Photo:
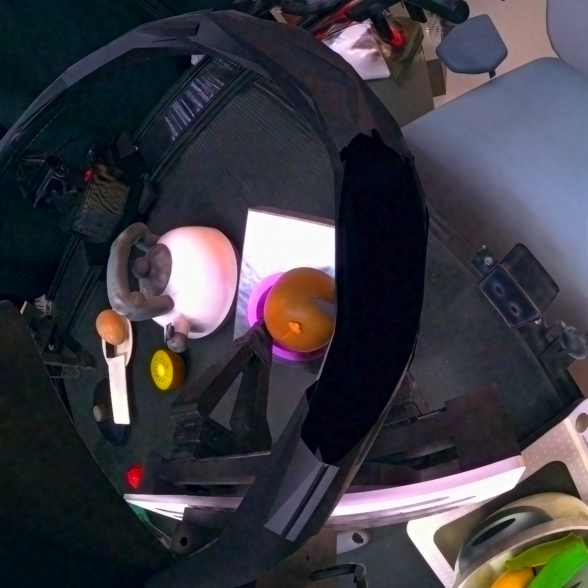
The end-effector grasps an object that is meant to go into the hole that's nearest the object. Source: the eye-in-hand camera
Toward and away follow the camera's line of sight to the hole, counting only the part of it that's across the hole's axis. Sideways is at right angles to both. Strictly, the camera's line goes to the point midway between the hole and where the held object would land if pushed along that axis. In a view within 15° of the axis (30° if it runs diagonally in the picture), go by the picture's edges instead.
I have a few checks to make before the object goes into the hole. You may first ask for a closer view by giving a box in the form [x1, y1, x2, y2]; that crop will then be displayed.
[230, 200, 420, 390]
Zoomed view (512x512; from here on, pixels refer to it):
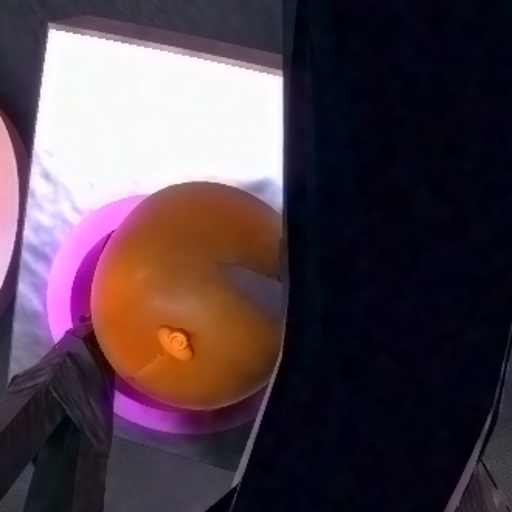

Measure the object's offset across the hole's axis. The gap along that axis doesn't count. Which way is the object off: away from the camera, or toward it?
toward

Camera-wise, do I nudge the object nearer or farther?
farther

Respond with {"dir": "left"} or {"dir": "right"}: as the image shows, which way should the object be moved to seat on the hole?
{"dir": "left"}

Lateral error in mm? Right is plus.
3.0 mm

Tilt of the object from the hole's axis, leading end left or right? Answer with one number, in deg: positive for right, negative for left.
0

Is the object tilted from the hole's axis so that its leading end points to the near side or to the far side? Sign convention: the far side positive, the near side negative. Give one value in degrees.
0
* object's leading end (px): [212, 279]
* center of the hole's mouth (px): [171, 321]
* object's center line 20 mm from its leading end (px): [191, 316]
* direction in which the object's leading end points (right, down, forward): [0.25, -0.34, 0.91]
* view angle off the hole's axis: 29°
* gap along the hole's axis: 0.4 mm
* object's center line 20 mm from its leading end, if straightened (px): [191, 315]
